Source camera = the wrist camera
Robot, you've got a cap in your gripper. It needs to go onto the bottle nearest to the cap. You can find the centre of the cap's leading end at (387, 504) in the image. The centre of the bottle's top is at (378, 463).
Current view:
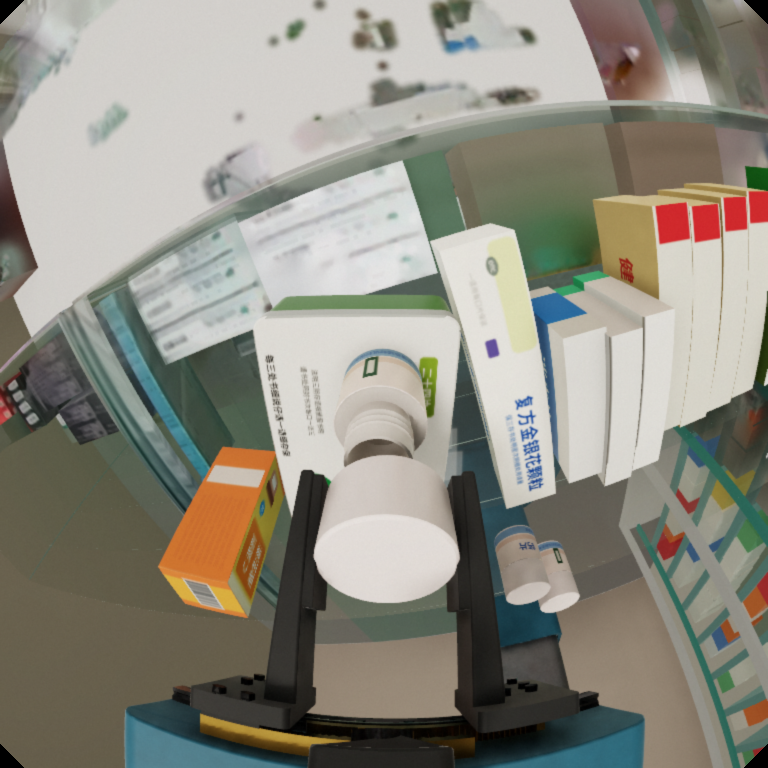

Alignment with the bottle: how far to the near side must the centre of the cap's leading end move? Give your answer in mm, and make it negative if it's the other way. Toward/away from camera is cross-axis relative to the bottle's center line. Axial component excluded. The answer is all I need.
0.0

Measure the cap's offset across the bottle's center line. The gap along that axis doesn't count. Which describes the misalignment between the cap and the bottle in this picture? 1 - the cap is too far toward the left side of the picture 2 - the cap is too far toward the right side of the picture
2

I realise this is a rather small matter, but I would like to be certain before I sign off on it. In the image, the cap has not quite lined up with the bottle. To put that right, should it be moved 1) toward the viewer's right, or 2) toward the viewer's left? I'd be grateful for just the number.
2

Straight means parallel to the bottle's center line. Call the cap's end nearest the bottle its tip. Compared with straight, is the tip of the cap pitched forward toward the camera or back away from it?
The tip is pitched back away from the camera.

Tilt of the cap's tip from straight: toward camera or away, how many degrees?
Away, 5°

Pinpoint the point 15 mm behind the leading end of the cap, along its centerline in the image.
(387, 537)

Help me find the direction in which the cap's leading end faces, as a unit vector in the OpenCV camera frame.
[0.02, -0.40, 0.92]

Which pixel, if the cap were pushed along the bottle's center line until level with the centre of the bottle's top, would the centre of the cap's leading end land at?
(388, 464)
